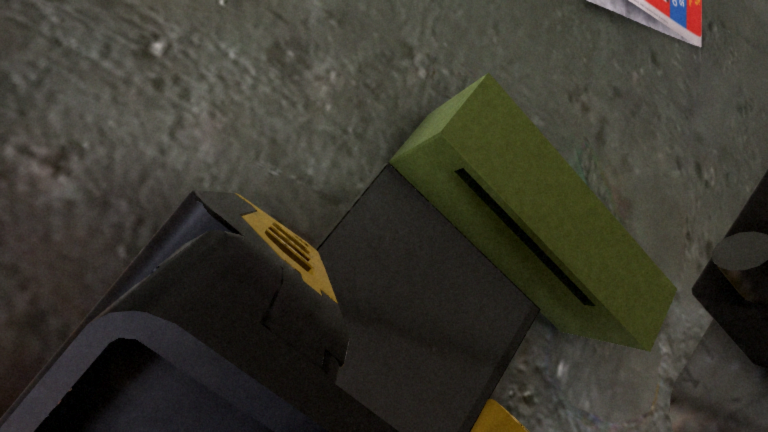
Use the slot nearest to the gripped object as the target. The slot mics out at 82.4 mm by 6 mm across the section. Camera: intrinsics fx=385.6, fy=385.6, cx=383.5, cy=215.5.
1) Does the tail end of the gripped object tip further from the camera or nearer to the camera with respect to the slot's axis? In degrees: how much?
Further, 1°

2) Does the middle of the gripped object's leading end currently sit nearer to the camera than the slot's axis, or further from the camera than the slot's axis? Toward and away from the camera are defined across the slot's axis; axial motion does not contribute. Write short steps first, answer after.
Leading end at [466, 240], slot at [528, 241]
Gap along the axis ≈ 19.3 mm
Pushed straight in, it lands at [492, 201]
Its miss has a component of 16.5 px nearer to the camera
Scale that way ≈ 1.26 px/mm
Offset = 16.5 / 1.26 = 13.1 mm
Answer: Nearer

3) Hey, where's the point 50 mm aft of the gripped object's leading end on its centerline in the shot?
[384, 359]

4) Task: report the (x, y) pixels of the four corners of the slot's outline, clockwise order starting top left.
[454, 171], [463, 167], [596, 306], [584, 304]

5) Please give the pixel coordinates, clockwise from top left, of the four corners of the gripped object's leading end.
[383, 164], [389, 162], [540, 309], [531, 307]

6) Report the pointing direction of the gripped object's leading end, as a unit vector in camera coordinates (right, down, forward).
[0.59, -0.75, 0.30]

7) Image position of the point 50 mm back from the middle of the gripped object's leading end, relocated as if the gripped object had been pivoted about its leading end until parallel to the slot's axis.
[384, 359]
